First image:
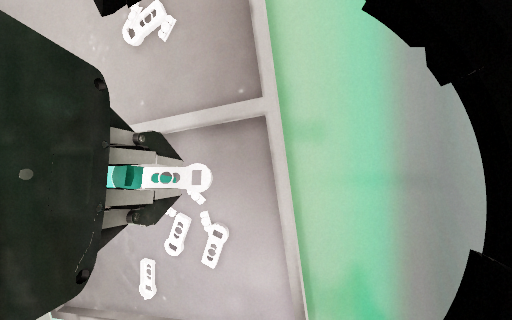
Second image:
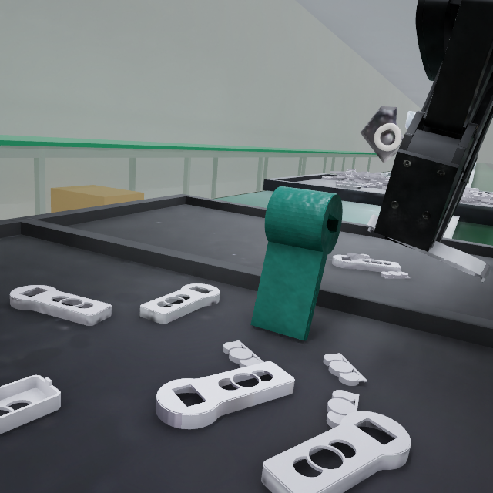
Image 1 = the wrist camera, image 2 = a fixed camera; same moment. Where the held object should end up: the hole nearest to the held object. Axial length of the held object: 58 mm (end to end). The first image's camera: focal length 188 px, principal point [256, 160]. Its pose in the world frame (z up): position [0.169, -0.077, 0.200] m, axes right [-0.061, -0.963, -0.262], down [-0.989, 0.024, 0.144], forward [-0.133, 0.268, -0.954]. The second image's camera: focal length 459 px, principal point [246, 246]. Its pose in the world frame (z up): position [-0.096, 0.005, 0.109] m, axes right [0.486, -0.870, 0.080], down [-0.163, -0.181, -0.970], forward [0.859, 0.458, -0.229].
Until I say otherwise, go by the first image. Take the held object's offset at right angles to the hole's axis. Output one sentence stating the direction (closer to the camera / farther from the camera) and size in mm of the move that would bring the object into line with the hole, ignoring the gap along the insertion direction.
Move it 3.6 mm farther from the camera.

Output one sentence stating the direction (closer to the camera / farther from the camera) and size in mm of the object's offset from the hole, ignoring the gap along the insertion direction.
The object is 3.6 mm closer to the camera.

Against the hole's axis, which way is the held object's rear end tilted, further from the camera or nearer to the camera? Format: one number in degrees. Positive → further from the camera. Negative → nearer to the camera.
15

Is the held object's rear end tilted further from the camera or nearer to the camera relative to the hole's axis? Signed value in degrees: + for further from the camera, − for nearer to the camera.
15

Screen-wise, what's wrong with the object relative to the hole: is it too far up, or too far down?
It's too far down on the screen.

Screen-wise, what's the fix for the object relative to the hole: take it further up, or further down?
Take it further up on the screen.
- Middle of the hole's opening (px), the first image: [130, 175]
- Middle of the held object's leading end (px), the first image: [144, 178]
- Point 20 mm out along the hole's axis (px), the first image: [147, 175]
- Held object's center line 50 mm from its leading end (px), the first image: [202, 178]
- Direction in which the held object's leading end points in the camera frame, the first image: [-1.00, 0.00, 0.02]
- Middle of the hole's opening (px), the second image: [332, 224]
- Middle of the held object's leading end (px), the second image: [371, 223]
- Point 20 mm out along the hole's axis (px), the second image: [369, 230]
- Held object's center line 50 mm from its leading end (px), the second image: [470, 267]
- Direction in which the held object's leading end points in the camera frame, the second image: [-0.80, -0.42, 0.43]
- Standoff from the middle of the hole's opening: 20.7 mm
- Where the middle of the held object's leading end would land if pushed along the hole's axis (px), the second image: [332, 217]
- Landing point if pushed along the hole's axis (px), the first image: [126, 178]
